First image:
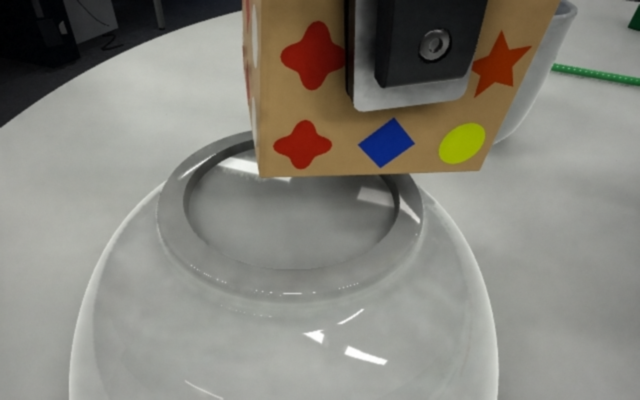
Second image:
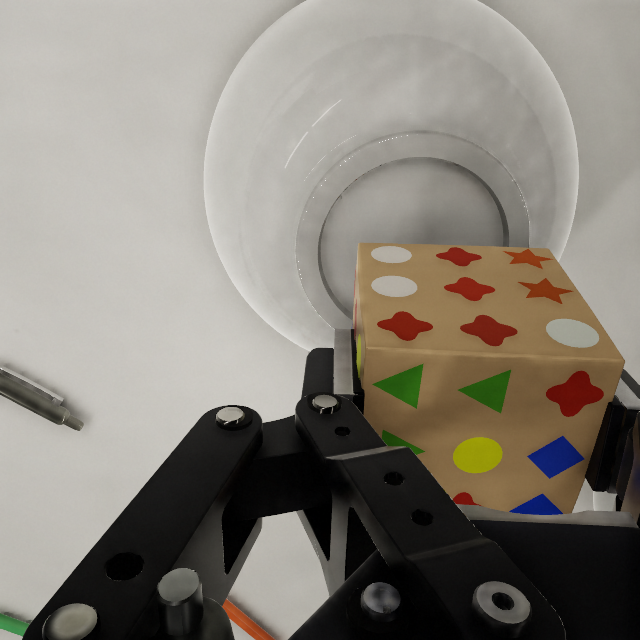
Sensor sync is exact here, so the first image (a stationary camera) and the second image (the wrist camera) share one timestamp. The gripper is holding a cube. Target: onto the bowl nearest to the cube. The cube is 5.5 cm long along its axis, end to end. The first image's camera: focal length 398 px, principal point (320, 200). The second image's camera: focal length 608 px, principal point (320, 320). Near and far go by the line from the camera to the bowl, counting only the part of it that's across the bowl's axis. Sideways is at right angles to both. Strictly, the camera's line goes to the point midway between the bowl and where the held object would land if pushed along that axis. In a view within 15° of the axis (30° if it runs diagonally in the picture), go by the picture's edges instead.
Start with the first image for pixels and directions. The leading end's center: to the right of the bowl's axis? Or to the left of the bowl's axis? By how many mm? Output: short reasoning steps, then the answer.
Leading end at (347, 118), bowl at (293, 196)
Gap along the axis ≈ 20.3 mm
Pushed straight on, it lands at (341, 177)
Its miss has a component of 46.9 px to the right
Scale that way ≈ 3.35 px/mm
Offset = 46.9 / 3.35 = 14.0 mm
Answer: right, 14.0 mm
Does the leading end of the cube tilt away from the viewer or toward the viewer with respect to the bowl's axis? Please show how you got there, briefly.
If it were straight, the cube would be seen about 63° from end-on
It's seen about 62° from end-on
Its back end leans 63 - 62 = 1° toward the viewer, so its leading end points away from the viewer
Answer: away
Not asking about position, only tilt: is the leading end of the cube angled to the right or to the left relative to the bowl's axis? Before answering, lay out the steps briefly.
Leading end at (347, 118)
10 mm back along its center line: (353, 84)
If it were straight, that would be at (350, 83)
The difference has a component of 3.1 px to the right
At about 3.82 px/mm, that's 3.1 / 3.82 = 0.8 mm
Its back end leans asin(0.8 / 10) = 5° that way, so its leading end points to the left
Answer: left
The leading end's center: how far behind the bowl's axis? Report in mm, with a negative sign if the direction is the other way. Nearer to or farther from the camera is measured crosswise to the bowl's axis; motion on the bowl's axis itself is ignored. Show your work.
The first image: leading end at (347, 118), bowl at (293, 196)
The second image: leading end at (441, 325), bowl at (411, 250)
Let g be the gap along the axis, d the offset away from the first image's camera, and s the offset to the right in the first image
s ≈ 14.0 mm
In the first image it looks 21.9 mm out along the axis: 0.78 g + 0.62 d - 0.05 s = 21.9
In the second image it looks -0.7 mm across the axis (right is positive): 0.77 d - 0.64 s = -0.7
Solving: g = 20.4 mm, d = 10.7 mm
Answer: 10.7
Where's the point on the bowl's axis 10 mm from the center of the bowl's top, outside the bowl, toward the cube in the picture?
(293, 168)
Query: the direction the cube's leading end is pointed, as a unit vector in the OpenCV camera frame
[-0.12, 0.75, 0.65]
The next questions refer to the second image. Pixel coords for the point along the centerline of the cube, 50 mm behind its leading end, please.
(471, 439)
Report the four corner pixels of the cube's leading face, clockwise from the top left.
(356, 240), (550, 246), (514, 398), (348, 392)
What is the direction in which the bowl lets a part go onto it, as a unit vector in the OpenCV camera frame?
[-0.02, -0.46, 0.89]
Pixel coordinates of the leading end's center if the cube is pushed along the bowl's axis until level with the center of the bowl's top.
(429, 296)
